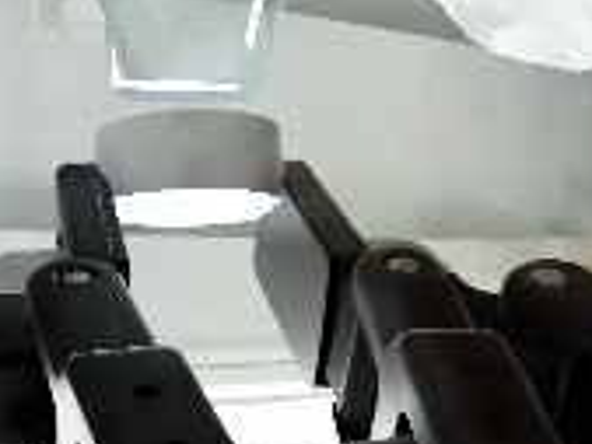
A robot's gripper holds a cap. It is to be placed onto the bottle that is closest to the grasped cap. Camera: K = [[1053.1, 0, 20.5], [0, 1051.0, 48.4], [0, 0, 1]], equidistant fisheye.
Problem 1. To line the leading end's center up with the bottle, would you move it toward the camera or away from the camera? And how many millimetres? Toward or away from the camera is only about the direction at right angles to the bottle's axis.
Unclear from this view: somewhere between 7.0 mm toward and 6.0 mm away. I'd look again from closer, or from another side.
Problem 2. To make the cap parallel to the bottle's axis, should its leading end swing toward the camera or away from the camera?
toward
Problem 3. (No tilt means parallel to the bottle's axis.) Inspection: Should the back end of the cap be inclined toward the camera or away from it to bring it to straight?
The back end should be inclined 7° away from the camera.
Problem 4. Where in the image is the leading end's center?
[187, 134]
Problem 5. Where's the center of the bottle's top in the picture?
[190, 90]
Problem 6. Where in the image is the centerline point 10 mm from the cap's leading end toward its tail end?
[189, 196]
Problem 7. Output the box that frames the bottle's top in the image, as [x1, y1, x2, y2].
[110, 74, 268, 103]
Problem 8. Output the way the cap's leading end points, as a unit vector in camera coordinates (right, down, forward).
[0.02, -0.94, 0.33]
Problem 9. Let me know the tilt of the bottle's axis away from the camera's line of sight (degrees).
80 deg
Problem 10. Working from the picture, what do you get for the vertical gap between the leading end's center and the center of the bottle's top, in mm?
7.1 mm
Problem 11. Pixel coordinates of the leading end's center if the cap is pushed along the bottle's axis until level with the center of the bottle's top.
[187, 90]
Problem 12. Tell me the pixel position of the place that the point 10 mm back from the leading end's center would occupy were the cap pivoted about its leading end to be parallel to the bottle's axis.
[187, 197]
